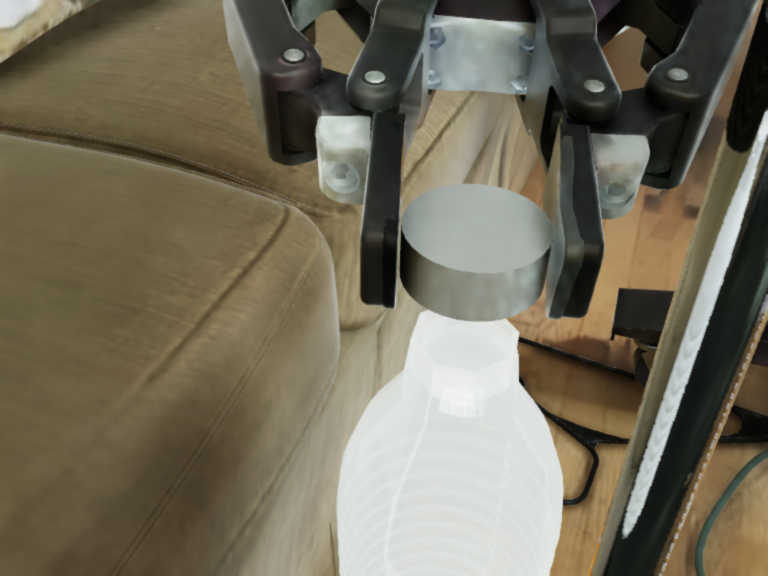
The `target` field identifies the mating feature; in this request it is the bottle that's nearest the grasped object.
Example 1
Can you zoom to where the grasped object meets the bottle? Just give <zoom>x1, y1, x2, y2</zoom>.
<zoom>300, 180, 560, 440</zoom>
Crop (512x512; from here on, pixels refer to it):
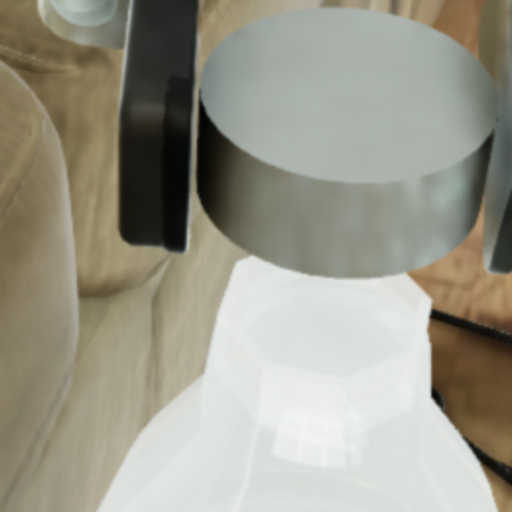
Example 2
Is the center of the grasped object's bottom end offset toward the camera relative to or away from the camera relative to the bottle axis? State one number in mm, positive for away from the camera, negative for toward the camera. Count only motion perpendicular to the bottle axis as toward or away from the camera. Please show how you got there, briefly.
Bottom at (338, 183), bottle at (325, 308)
Gap along the axis ≈ 21.0 mm
Pushed straight on, it lands at (323, 326)
Its miss has a component of 18.8 px toward the camera
Scale that way ≈ 6.21 px/mm
Offset = 18.8 / 6.21 = 3.0 mm
So: -3.0
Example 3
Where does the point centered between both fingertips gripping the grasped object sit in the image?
(342, 205)
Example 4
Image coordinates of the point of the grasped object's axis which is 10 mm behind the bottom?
(346, 105)
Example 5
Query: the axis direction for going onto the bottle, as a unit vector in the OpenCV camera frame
[-0.01, 0.75, 0.66]
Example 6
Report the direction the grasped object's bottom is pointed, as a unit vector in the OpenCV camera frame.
[-0.02, 0.76, 0.64]
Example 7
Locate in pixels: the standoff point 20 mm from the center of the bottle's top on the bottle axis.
(338, 172)
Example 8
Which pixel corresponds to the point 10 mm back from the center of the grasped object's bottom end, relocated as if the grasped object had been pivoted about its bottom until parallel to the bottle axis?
(345, 106)
